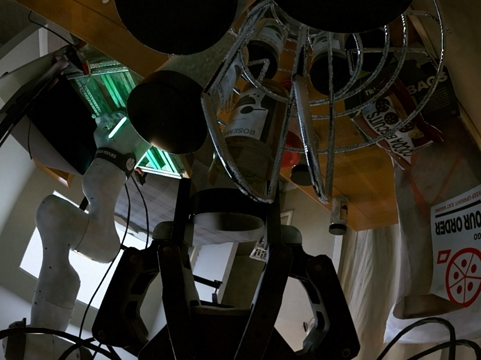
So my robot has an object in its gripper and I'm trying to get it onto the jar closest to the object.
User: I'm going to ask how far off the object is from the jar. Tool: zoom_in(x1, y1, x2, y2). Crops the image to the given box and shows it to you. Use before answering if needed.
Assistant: zoom_in(160, 120, 290, 250)
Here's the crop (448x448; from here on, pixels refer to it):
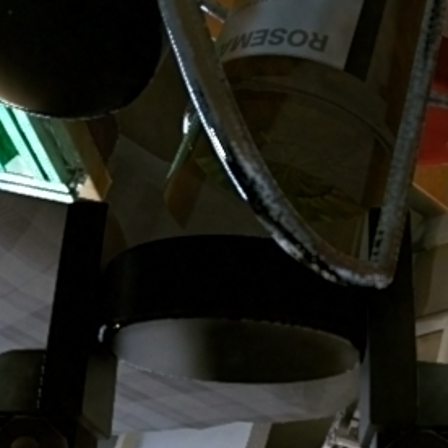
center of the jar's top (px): (288, 166)
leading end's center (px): (237, 285)
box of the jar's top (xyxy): [194, 100, 387, 221]
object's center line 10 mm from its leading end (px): (234, 341)
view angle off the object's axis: 71°
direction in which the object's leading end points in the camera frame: [0.03, -0.90, 0.43]
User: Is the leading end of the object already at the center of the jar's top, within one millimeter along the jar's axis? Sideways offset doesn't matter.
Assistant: no
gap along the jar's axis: 26 mm
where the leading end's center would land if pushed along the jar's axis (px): (277, 163)
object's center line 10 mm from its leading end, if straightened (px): (219, 337)
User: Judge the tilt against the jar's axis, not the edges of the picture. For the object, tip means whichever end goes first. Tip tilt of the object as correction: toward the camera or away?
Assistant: As correction, the tip should be tilted 4° away from the camera.
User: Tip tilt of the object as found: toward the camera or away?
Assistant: As found, the tip is tilted 4° toward the camera.
